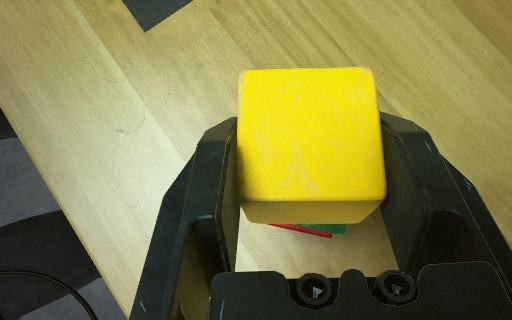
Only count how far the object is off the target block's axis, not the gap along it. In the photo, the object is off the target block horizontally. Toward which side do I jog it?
The right side

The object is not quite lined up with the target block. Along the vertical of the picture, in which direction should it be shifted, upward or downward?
Downward

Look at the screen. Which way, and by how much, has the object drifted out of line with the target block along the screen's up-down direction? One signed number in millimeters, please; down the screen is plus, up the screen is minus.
-1.1 mm

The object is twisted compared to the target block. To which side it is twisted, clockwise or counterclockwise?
Counterclockwise

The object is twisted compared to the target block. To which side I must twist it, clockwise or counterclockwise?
Clockwise

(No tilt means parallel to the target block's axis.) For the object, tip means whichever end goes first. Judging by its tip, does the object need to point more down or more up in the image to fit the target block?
up
